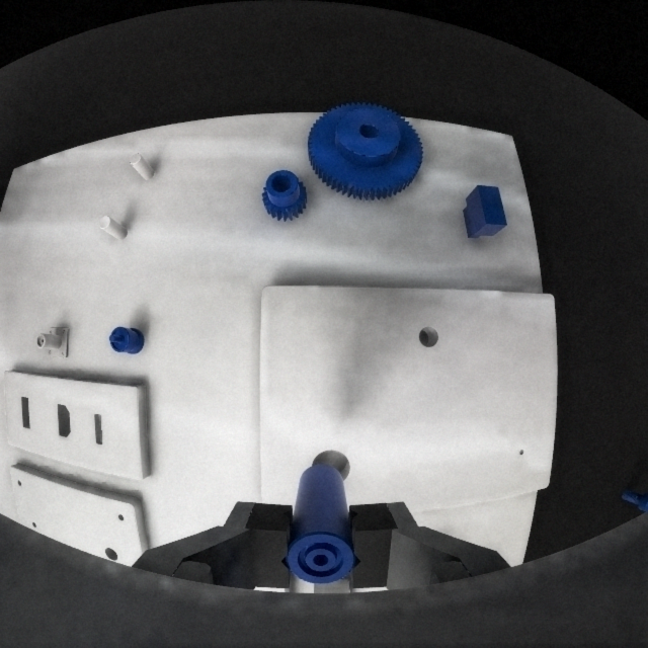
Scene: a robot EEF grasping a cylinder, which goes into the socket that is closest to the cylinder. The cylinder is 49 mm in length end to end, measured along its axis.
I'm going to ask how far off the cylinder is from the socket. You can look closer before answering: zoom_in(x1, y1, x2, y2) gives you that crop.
zoom_in(240, 400, 430, 590)
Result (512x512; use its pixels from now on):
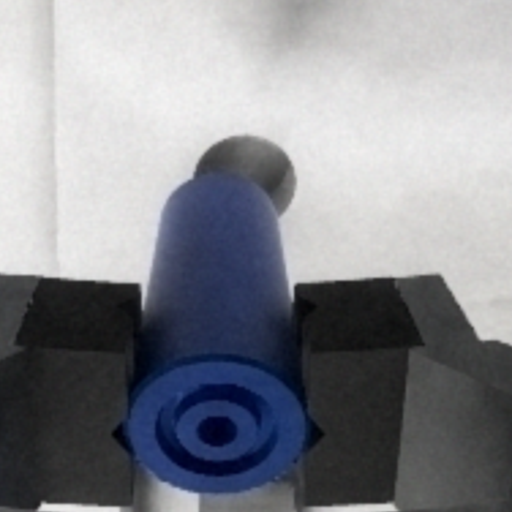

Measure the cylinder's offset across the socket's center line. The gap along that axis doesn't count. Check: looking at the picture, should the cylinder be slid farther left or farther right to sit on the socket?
Farther right

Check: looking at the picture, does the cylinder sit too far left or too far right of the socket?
Too far left

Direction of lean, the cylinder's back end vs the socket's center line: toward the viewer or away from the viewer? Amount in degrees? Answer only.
away, 1°

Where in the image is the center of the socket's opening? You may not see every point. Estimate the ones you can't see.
[244, 183]

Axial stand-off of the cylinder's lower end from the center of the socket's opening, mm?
26.4 mm

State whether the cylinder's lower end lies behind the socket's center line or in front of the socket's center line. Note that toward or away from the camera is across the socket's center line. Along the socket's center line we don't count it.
in front

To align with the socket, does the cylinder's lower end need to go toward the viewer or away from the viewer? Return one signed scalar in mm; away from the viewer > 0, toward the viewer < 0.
2.8

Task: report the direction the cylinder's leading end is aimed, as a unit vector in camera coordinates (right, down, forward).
[0.00, 0.09, 1.00]

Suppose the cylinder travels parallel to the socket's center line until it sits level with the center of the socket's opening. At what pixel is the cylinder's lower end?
[218, 168]

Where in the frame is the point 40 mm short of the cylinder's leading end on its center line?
[217, 378]

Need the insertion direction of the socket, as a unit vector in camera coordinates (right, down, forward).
[-0.01, 0.11, 0.99]

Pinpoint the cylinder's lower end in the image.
[219, 225]

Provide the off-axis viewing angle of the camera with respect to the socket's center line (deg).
19°

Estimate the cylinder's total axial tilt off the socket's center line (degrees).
1°

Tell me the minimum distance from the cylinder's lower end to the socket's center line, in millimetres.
5.0 mm
